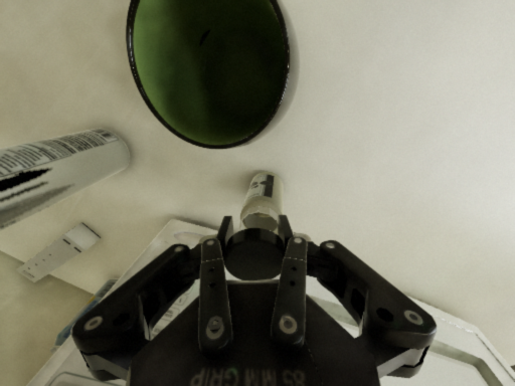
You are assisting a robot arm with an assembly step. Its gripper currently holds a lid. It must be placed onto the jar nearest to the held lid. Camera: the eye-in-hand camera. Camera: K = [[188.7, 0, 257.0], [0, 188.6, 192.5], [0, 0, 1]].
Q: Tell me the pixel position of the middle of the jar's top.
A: (259, 228)
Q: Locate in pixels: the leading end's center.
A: (255, 250)
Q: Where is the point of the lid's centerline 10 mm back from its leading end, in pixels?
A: (255, 261)
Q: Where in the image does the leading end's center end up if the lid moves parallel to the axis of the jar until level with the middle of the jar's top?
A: (259, 223)
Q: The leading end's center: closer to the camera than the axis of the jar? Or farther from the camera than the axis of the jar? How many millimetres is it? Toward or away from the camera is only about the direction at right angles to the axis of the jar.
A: 5.8 mm closer
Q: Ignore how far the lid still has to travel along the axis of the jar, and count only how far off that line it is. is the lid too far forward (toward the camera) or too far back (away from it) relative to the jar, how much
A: too far forward, 5.8 mm
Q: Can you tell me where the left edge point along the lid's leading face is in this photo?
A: (225, 247)
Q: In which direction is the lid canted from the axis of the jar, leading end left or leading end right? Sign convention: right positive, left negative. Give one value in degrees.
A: -7.0
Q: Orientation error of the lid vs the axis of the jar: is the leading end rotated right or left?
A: Left
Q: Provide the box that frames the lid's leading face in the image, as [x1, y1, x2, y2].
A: [225, 227, 285, 269]
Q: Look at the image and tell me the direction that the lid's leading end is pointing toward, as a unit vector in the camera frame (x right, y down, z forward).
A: [0.00, -0.51, 0.86]
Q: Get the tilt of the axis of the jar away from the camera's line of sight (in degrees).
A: 39.9
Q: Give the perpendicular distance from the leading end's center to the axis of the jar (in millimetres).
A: 5.9
